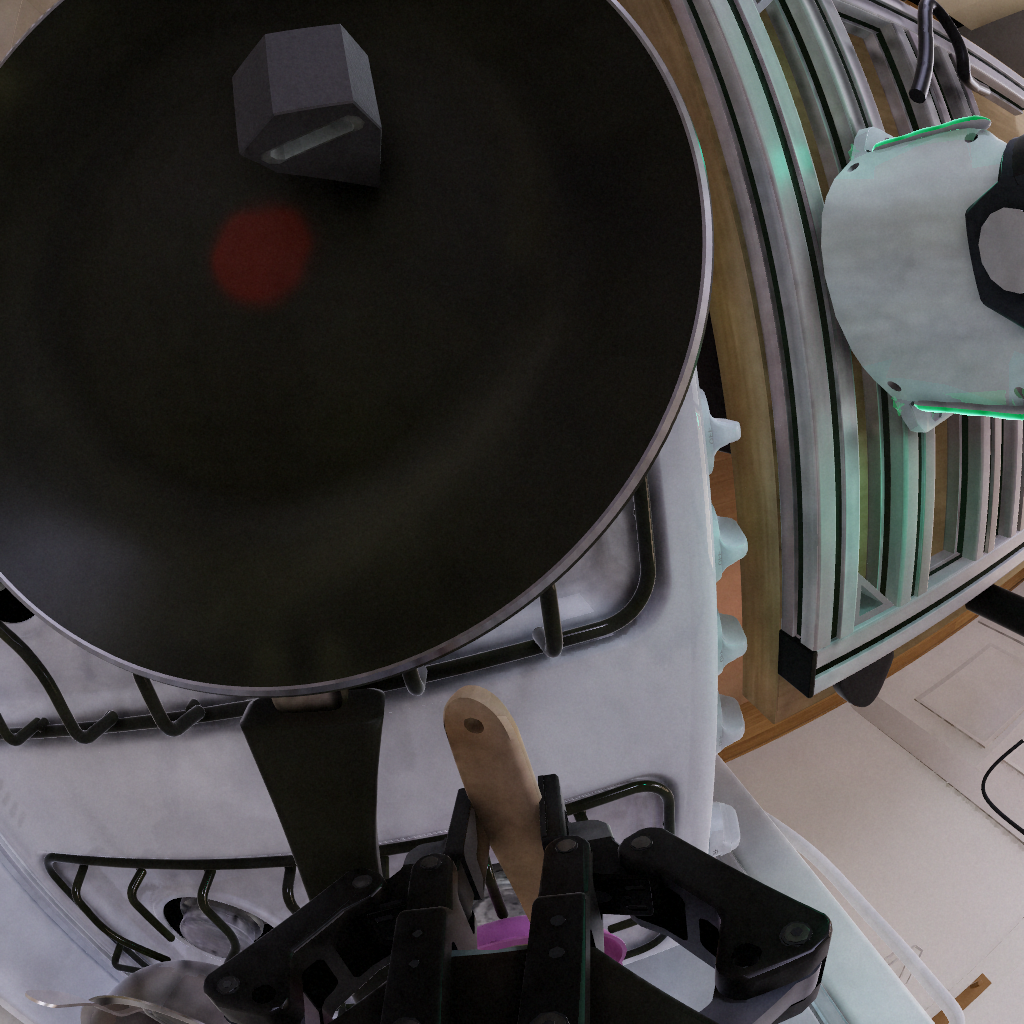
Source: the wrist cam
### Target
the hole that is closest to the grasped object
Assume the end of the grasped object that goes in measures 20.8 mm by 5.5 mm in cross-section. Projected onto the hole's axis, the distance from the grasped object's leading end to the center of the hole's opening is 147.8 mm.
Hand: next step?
Roll the grasped object 10° clockwise, as seen from its back end. Shift the grasped object 5.1 mm to the left and 6.2 mm away from the viewer. Then guide it straight in.
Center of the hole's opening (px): x=311, y=140
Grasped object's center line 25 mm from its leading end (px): x=490, y=757
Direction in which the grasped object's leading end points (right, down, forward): [-0.22, -0.94, -0.27]
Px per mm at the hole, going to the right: 4.0
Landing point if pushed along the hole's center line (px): x=330, y=124
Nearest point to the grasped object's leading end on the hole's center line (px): x=446, y=685
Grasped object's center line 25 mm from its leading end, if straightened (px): x=489, y=757
